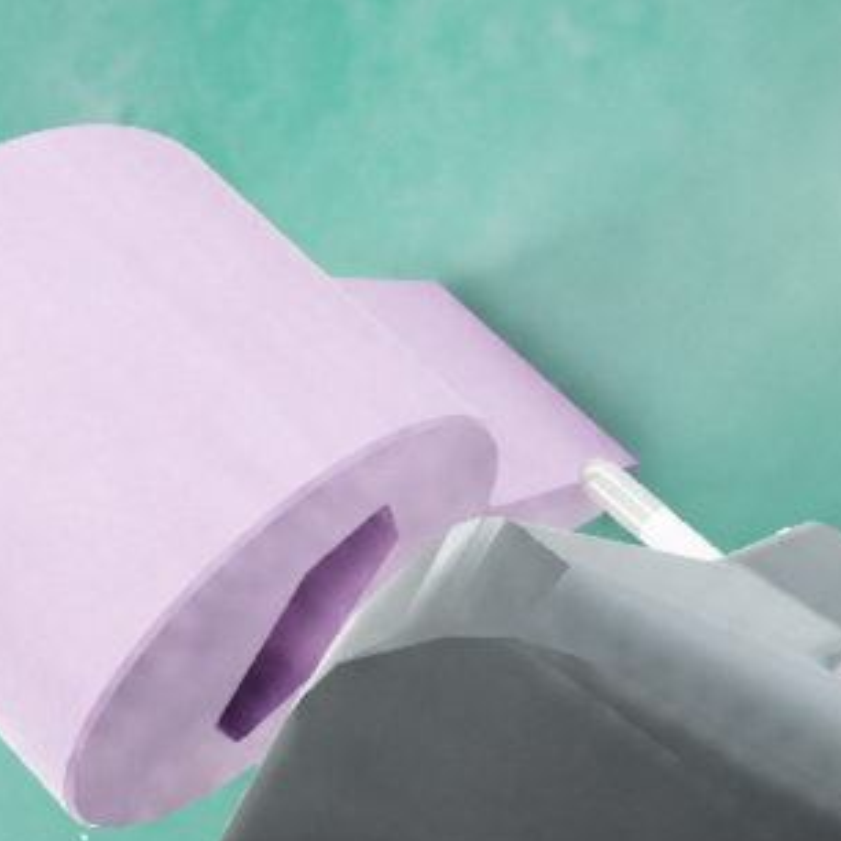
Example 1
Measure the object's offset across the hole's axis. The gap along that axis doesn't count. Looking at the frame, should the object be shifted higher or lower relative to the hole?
Lower
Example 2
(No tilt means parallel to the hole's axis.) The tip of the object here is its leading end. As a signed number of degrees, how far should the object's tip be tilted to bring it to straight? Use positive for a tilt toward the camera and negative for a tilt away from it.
+7.0°
